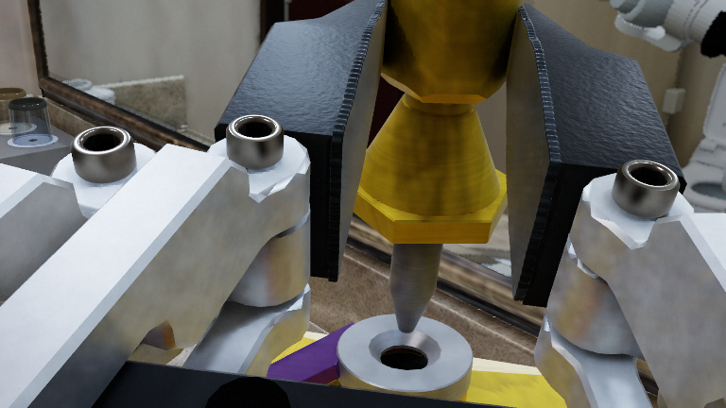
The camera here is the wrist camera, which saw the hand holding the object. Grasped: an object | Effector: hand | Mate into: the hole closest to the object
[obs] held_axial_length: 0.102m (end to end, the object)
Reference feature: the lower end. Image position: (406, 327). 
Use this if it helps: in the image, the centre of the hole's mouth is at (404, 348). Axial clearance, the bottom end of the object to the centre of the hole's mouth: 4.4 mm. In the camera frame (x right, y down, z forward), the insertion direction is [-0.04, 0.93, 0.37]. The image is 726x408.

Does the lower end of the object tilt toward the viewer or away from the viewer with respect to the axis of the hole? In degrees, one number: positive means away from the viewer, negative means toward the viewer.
10

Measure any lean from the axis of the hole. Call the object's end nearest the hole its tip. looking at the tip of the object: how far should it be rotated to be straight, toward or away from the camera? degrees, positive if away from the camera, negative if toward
-10°

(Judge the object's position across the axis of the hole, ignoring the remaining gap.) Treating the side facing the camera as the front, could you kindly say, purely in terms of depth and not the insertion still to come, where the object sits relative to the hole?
Behind it

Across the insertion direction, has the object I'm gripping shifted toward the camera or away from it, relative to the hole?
It has shifted away from the camera.

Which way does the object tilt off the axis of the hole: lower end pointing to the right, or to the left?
left

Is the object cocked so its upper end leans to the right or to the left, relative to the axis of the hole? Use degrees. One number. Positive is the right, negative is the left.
3

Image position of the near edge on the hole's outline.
(403, 368)

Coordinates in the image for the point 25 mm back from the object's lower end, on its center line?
(419, 234)

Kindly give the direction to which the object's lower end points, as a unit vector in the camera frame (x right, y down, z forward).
[-0.07, 0.85, 0.52]

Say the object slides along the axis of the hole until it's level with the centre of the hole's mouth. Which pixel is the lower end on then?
(405, 344)
